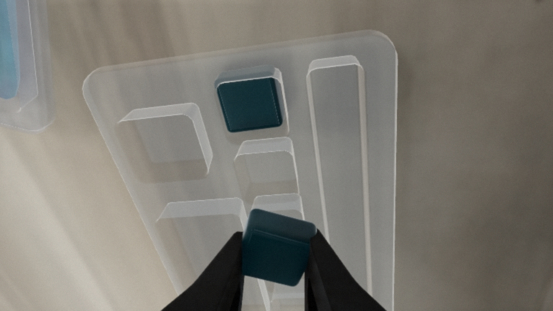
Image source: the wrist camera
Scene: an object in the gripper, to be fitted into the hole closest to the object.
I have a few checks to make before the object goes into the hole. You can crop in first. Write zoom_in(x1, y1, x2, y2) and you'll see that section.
zoom_in(210, 120, 390, 300)
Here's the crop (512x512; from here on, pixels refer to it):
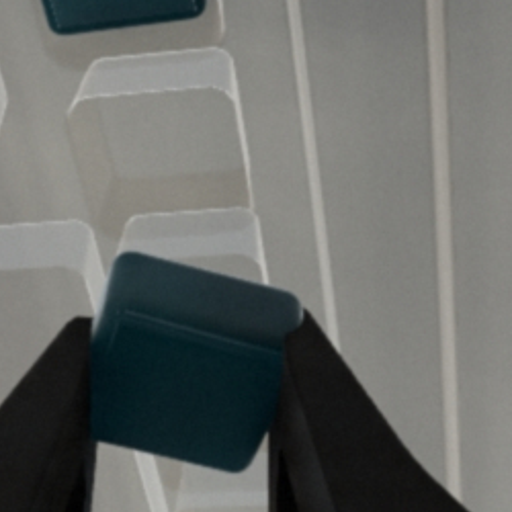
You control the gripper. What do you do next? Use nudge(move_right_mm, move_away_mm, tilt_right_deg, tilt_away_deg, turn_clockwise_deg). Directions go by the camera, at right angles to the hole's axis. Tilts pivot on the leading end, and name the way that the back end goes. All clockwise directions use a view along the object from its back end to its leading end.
nudge(-5.7, 0.3, -1, 0, -25)
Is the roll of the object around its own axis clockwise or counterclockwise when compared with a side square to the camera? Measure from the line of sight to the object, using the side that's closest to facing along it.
clockwise
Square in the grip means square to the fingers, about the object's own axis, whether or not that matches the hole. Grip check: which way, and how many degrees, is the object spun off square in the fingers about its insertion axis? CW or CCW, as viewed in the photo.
CW 14°
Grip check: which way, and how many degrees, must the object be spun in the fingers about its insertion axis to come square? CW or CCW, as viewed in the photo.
CCW 14°
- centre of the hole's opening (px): (161,167)
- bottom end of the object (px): (186,329)
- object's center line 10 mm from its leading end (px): (180,401)
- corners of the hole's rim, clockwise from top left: (60,101), (233,85), (256,229), (96,240)
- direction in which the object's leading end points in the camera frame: [0.06, -0.54, 0.84]
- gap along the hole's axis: 28.5 mm
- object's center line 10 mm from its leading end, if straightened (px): (178,402)
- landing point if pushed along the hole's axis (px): (204,171)
